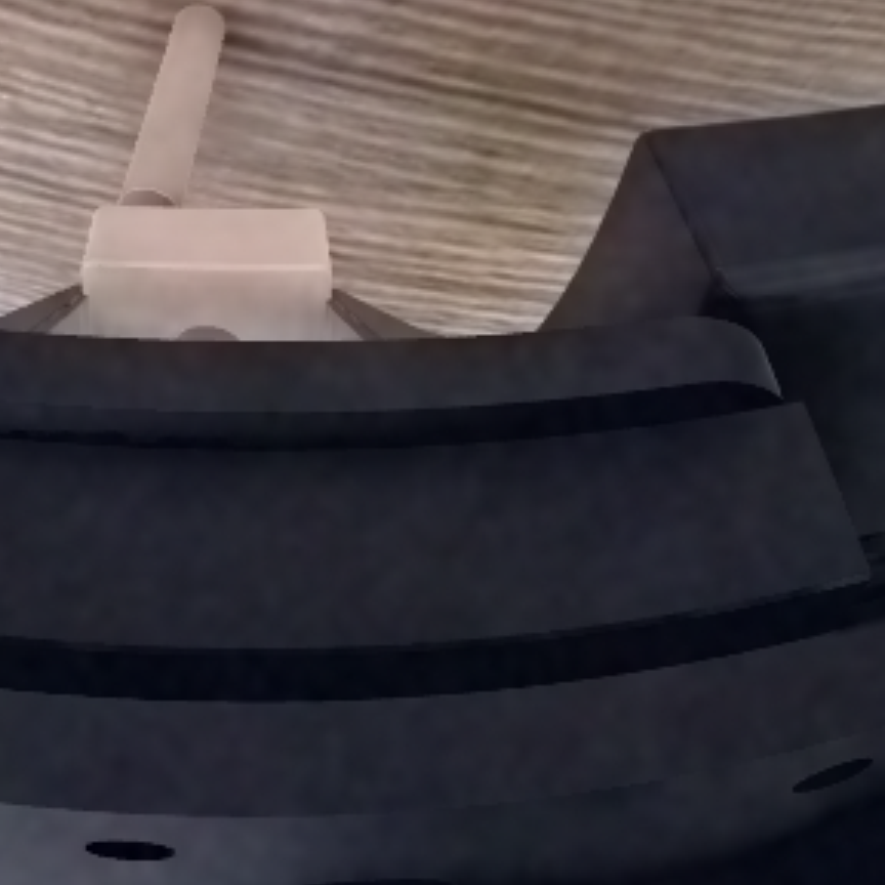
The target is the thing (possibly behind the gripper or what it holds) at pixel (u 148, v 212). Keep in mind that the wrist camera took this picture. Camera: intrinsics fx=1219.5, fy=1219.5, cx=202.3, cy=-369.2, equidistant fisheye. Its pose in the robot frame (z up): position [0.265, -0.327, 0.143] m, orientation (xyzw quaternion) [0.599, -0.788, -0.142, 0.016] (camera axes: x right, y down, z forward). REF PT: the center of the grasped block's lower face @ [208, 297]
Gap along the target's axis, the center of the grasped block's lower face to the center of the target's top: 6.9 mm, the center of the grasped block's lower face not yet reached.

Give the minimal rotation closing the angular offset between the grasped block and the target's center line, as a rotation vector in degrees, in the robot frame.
[-10, -11, 0]

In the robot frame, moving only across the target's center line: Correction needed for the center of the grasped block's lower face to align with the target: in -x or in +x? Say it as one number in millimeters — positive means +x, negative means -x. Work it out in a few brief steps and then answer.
Move right ≈ -10.6 mm, along [-0.45, -0.89, 0.00]
Move away from the camera ≈ -6.7 mm, along [-0.89, 0.45, 0.00]
x: -10.6 × -0.45 + -6.7 × -0.89 = 10.7 mm
Final answer: 10.7

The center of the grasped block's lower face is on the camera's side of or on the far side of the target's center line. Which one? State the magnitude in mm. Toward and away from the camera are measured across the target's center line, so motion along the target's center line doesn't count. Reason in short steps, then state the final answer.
Leading end at [208, 297], target at [148, 212]
Gap along the axis ≈ 6.9 mm
Pushed straight on, it lands at [215, 263]
Its miss has a component of 34.3 px away from the camera
Scale that way ≈ 5.08 px/mm
Offset = 34.3 / 5.08 = 6.8 mm
Final answer: 6.8 mm to the far side

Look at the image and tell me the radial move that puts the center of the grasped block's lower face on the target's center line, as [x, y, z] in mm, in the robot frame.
[10.8, 6.5, 0.0]

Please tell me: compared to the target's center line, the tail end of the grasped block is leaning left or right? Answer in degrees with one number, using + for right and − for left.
4

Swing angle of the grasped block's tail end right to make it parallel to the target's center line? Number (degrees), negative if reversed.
-4

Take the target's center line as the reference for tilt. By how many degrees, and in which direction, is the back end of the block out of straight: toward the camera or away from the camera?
14°, toward the camera

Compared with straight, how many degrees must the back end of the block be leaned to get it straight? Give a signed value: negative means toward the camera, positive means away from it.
+14°
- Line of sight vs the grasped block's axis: 33 deg
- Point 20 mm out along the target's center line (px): [118, 314]
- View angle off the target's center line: 43 deg
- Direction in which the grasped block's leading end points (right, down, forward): [0.03, -0.02, 1.00]
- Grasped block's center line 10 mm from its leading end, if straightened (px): [197, 349]
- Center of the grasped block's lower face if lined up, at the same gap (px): [138, 246]
